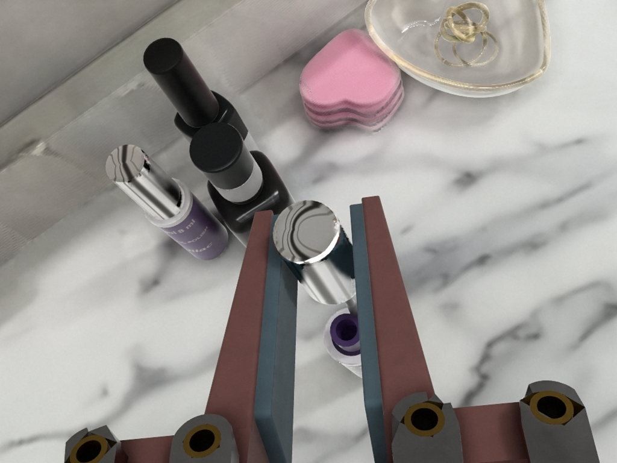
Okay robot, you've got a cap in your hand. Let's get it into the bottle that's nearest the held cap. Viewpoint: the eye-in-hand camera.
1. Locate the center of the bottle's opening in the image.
(346,329)

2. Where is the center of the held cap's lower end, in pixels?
(356,311)

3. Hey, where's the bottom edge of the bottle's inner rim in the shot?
(346,340)

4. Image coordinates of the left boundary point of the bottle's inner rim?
(335,330)

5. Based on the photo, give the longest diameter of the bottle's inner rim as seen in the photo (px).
22

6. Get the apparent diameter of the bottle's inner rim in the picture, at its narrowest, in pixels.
21

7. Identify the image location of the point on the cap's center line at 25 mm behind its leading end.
(345,294)

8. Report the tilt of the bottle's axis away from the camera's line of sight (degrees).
13

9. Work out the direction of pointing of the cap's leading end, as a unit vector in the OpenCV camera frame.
[0.20, 0.32, 0.93]

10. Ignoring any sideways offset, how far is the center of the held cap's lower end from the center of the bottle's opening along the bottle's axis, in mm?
Can't tell exactly from nearly end-on: about 0 to 5 mm. A look from the side would settle it.

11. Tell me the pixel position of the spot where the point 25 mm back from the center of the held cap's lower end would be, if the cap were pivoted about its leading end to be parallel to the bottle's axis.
(346,294)

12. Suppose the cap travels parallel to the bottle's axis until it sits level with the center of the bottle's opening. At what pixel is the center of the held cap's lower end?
(356,312)

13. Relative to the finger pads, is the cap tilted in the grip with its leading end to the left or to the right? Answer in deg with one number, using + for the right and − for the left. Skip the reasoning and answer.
3

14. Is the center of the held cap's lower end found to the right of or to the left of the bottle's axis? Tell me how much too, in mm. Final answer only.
3.4 mm right

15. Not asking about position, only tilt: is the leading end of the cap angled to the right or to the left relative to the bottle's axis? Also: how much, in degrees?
1 degree right

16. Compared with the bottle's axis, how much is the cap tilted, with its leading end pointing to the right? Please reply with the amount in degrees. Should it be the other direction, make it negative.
1

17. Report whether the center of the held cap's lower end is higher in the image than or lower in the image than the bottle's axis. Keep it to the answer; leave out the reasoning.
higher
